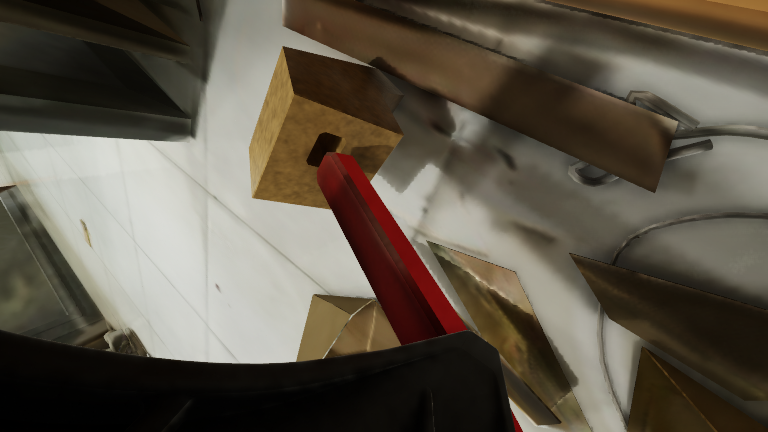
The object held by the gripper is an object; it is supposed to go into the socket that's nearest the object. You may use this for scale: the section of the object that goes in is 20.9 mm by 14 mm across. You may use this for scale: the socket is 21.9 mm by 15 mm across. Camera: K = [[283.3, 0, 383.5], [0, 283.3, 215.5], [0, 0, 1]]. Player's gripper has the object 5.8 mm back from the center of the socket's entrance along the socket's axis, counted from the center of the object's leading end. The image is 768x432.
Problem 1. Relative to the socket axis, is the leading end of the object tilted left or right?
Left
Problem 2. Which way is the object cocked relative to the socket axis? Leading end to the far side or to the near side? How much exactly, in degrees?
1° to the near side
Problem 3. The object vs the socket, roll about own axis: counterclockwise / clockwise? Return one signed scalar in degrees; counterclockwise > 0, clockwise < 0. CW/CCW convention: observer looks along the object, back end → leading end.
-1
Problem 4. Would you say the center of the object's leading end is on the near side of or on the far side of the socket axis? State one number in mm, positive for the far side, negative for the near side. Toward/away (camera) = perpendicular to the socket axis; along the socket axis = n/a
3
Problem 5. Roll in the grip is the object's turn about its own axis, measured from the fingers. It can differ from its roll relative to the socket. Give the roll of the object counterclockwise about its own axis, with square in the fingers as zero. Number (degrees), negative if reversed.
-1
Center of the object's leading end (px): x=331, y=163
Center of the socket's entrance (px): x=326, y=151
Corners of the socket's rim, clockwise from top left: x=321, y=130, x=348, y=139, x=330, y=170, x=304, y=164
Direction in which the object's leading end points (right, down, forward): [-0.46, -0.73, 0.51]
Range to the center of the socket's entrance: 15.3 cm
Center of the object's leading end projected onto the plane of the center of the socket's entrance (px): x=328, y=155
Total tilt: 10°
